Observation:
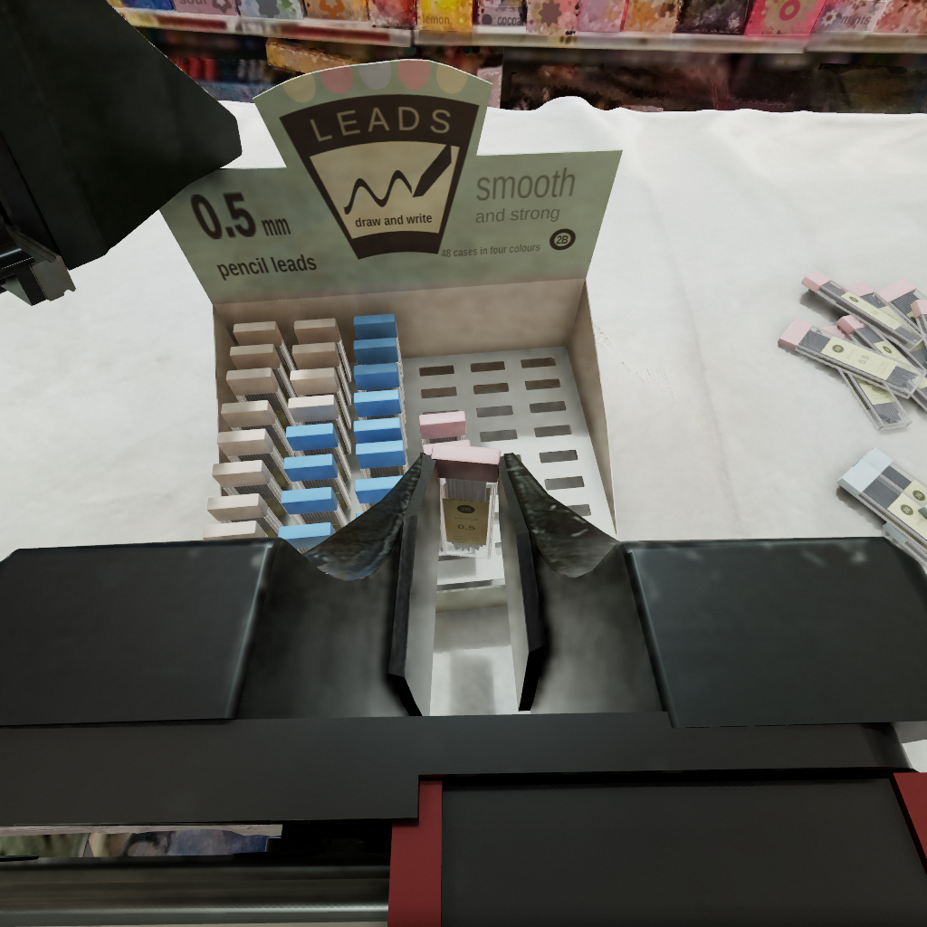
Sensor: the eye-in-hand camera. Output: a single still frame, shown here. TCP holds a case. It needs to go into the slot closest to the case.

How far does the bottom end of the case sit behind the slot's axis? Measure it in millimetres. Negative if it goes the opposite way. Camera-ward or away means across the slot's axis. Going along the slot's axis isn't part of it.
-6.2
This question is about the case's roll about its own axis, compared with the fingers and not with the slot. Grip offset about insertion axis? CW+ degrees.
+7°
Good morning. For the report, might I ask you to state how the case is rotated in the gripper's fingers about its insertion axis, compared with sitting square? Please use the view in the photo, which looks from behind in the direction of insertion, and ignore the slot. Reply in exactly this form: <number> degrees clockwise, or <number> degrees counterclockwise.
7 degrees clockwise
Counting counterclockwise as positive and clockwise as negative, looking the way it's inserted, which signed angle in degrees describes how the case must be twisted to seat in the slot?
12°
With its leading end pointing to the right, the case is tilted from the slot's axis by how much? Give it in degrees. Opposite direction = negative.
+1
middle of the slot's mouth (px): [454, 553]
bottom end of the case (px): [467, 551]
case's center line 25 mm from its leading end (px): [467, 525]
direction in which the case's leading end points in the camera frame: [0.01, 0.49, 0.87]
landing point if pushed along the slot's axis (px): [467, 567]
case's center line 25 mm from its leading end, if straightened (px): [468, 525]
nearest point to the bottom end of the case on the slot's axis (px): [454, 535]
